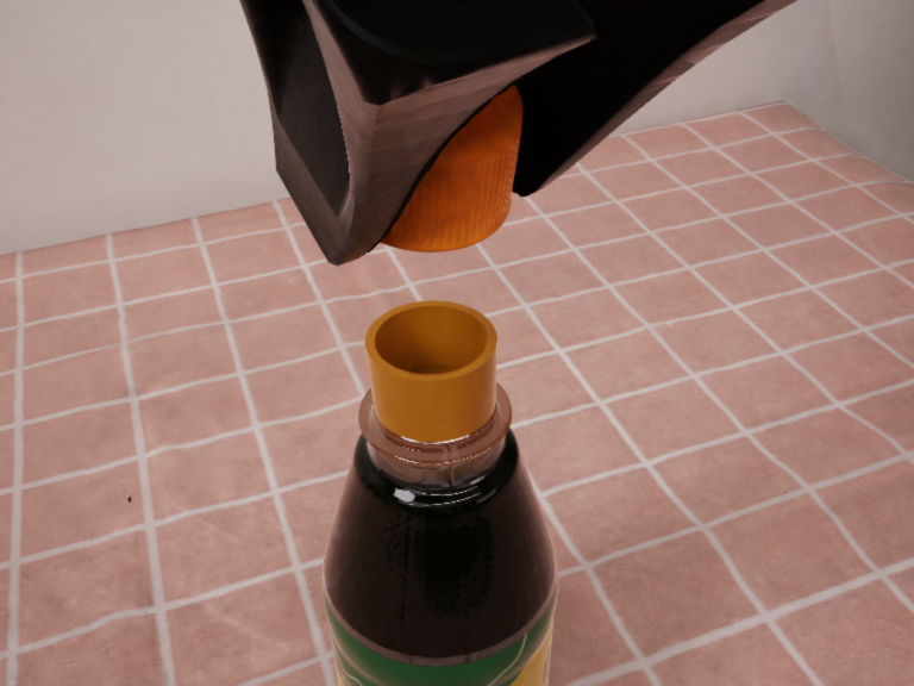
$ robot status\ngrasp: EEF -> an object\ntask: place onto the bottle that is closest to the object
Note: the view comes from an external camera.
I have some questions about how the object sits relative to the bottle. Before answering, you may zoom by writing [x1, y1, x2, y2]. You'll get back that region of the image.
[300, 80, 730, 510]
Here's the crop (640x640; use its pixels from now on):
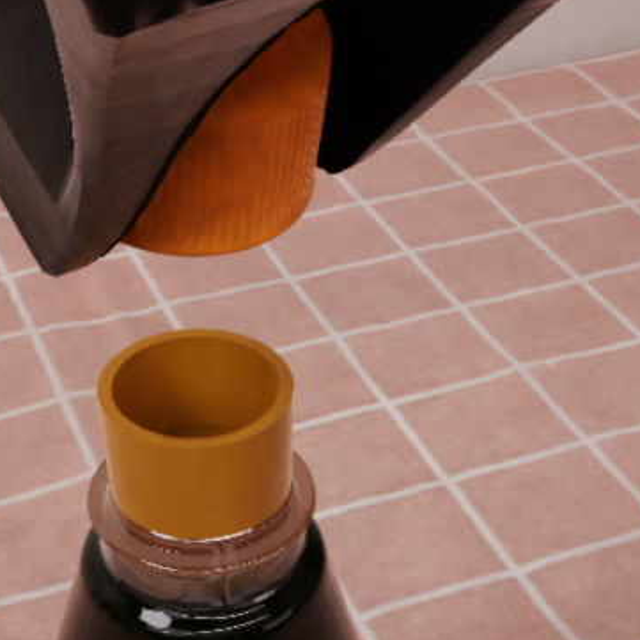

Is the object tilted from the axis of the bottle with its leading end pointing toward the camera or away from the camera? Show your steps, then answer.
If it were straight, the object would be seen about 62° from end-on
It's seen about 52° from end-on
Its back end leans 62 - 52 = 10° toward the camera, so its leading end points away from the camera
So: Away

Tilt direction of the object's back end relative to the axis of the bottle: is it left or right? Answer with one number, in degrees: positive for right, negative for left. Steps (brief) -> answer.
Leading end at (180, 167)
10 mm back along its center line: (188, 95)
If it were straight, that would be at (177, 86)
The difference has a component of 10.8 px right
At about 9.08 px/mm, that's 10.8 / 9.08 = 1.2 mm
Its back end leans asin(1.2 / 10) = 7° that way, so its leading end points left
So: 7

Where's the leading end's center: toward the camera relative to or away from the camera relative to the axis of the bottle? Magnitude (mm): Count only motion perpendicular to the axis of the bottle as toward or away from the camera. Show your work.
Leading end at (180, 167), bottle at (195, 384)
Gap along the axis ≈ 30.4 mm
Pushed straight on, it lands at (188, 378)
Its miss has a component of 6.7 px away from the camera
Scale that way ≈ 4.67 px/mm
Offset = 6.7 / 4.67 = 1.4 mm
So: 1.4 mm away
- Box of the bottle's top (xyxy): [97, 328, 293, 448]
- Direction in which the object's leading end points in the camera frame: [-0.12, 0.66, 0.74]
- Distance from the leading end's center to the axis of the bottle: 1.7 mm
